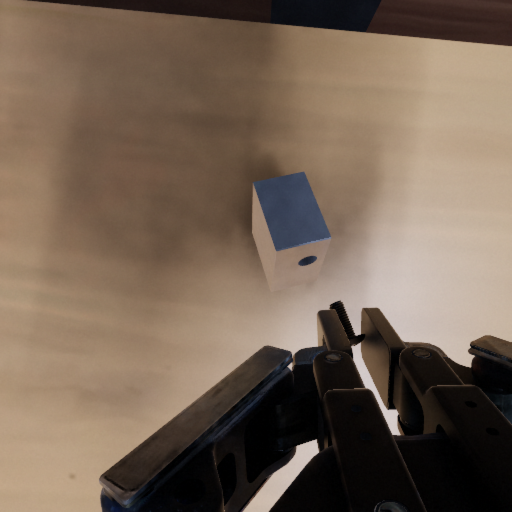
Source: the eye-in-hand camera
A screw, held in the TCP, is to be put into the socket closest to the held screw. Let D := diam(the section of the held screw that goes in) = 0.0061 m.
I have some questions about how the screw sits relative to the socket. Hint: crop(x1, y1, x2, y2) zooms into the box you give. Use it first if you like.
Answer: crop(270, 220, 410, 360)
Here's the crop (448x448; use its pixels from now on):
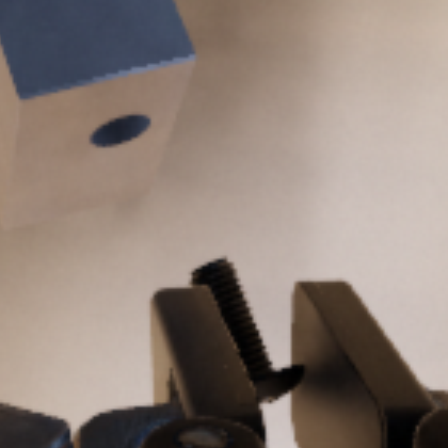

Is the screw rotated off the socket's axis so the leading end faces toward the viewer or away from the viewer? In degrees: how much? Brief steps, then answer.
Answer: Leading end at [208, 264]
10 mm back along its center line: [236, 339]
If it were straight, that would be at [236, 337]
The difference has a component of 3.0 px away from the viewer
At about 1.98 px/mm, that's 3.0 / 1.98 = 1.5 mm
Its tail end leans asin(1.5 / 10) = 9° that way, so its leading end points toward the viewer
So: Toward, 9 deg

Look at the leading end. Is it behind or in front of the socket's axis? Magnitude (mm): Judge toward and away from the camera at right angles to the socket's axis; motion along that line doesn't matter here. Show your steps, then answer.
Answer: Leading end at [208, 264], socket at [120, 130]
Gap along the axis ≈ 20.8 mm
Pushed straight in, it lands at [154, 125]
Its miss has a component of 6.2 px away from the viewer
Scale that way ≈ 2.98 px/mm
Offset = 6.2 / 2.98 = 2.1 mm
So: Behind, 2.1 mm

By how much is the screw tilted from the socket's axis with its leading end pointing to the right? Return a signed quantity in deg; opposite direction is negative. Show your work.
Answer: Leading end at [208, 264]
10 mm back along its center line: [236, 339]
If it were straight, that would be at [236, 337]
The difference has a component of 0.0 px to the right
At about 8.09 px/mm, that's 0.0 / 8.09 = 0.0 mm
Its tail end leans asin(0.0 / 10) = 0° that way
So: 0

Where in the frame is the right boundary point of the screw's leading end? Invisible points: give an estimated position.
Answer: [231, 256]

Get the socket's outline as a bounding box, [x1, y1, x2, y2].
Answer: [89, 114, 150, 146]

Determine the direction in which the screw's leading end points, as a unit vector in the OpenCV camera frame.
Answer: [-0.30, -0.90, 0.31]

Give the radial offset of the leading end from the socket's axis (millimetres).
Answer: 5.0 mm
